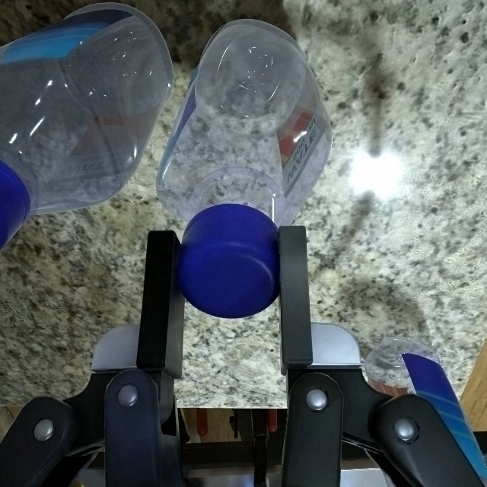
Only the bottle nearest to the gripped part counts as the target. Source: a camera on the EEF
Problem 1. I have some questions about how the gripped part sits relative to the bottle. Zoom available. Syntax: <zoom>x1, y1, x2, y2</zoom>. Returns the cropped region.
<zoom>160, 190, 300, 330</zoom>
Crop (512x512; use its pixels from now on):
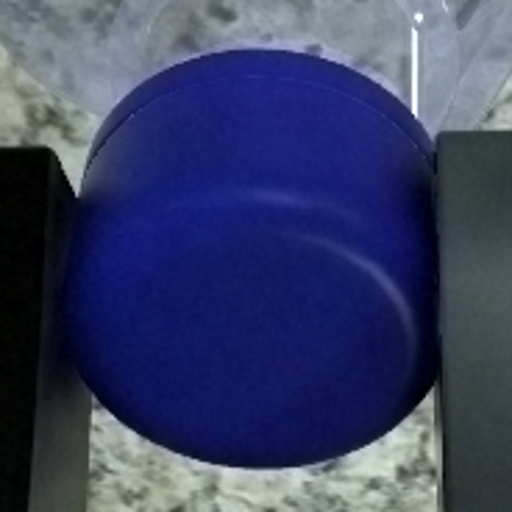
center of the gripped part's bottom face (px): (265, 200)
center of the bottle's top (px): (275, 167)
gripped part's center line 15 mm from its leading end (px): (255, 322)
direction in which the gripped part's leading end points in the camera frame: [0.03, -0.62, 0.79]
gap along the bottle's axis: 1.8 mm
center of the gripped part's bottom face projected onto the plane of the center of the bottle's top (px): (266, 187)
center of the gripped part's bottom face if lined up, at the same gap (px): (274, 180)
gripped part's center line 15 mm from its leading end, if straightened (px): (253, 320)
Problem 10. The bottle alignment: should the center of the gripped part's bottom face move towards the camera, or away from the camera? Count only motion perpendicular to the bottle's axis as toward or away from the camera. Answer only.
towards
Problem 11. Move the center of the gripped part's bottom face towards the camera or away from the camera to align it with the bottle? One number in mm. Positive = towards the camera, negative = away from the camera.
2.3
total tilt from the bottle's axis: 1°
